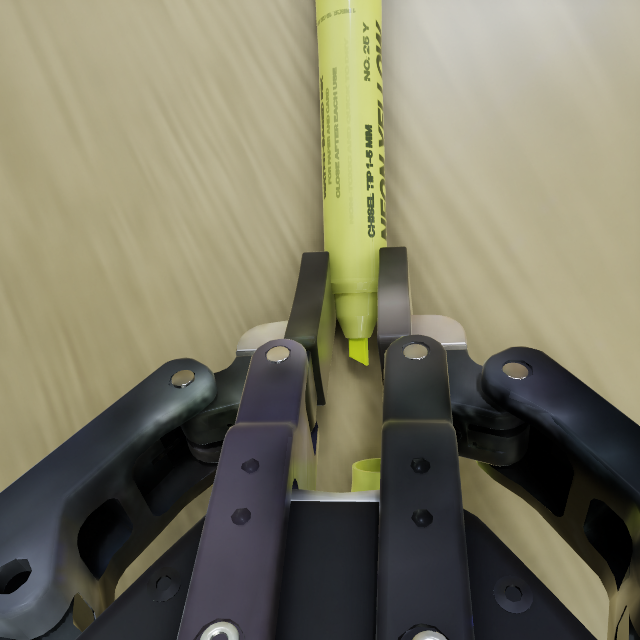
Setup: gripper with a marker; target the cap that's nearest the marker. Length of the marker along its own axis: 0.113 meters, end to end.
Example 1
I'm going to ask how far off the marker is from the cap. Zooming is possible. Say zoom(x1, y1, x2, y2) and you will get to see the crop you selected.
zoom(250, 270, 520, 540)
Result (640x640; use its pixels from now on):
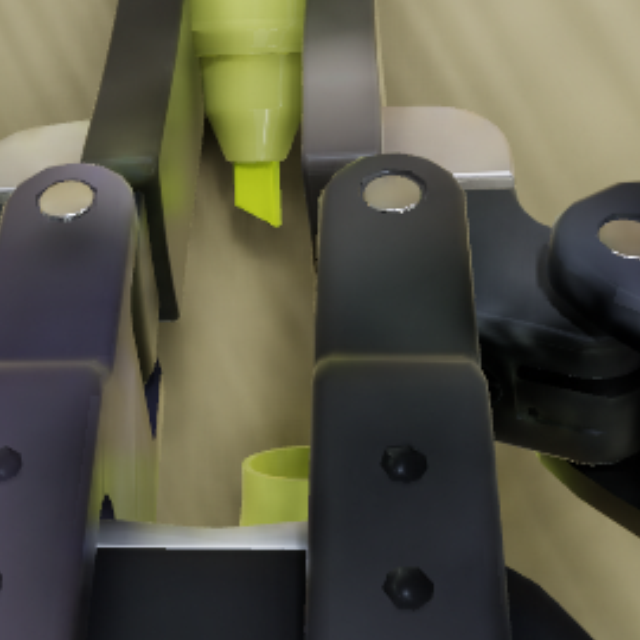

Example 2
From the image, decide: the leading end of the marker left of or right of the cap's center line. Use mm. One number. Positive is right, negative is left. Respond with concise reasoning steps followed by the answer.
Leading end at (266,225), cap at (307,462)
Gap along the axis ≈ 26.7 mm
Pushed straight in, it lands at (277,458)
Its miss has a component of 29.4 px left
Scale that way ≈ 8.82 px/mm
Offset = 29.4 / 8.82 = 3.3 mm
Answer: -3.3

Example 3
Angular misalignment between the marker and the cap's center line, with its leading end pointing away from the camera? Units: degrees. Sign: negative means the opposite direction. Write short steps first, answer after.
If it were straight, the marker would be seen about 85° from end-on
It's seen about 84° from end-on
Its back end leans 85 - 84 = 1° closer to the camera, so its leading end points farther from the camera
Answer: +1
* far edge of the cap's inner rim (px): (305,447)
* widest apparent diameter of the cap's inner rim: 116 px
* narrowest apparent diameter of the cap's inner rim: 31 px
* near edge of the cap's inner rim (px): (308,478)
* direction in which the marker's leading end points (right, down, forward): [0.03, 1.00, 0.02]
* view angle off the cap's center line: 75°
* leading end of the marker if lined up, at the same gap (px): (295,226)
